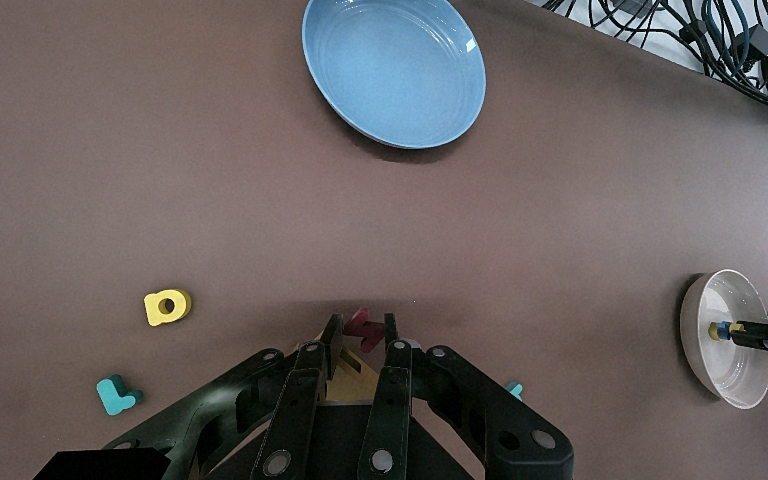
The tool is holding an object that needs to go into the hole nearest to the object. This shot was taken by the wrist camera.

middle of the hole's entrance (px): [347, 358]
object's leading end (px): [353, 341]
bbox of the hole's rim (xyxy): [333, 342, 361, 374]
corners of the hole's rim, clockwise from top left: [335, 342], [361, 364], [360, 374], [333, 351]
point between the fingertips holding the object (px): [365, 329]
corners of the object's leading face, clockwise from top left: [342, 328], [366, 348], [365, 355], [340, 333]
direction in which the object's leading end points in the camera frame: [-0.68, 0.73, 0.05]
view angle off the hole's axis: 60 degrees
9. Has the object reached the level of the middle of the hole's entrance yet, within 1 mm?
no
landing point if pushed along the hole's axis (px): [343, 351]
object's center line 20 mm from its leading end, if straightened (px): [373, 321]
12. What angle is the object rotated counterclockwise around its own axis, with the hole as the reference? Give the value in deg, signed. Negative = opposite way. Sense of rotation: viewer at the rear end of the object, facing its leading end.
-4
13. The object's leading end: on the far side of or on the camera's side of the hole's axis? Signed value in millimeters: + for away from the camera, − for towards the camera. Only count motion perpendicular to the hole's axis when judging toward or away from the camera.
0.3
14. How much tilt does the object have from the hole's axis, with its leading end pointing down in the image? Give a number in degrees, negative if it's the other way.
2
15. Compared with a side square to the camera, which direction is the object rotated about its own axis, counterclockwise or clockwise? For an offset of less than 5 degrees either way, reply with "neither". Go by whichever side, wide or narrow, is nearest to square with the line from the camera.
counterclockwise
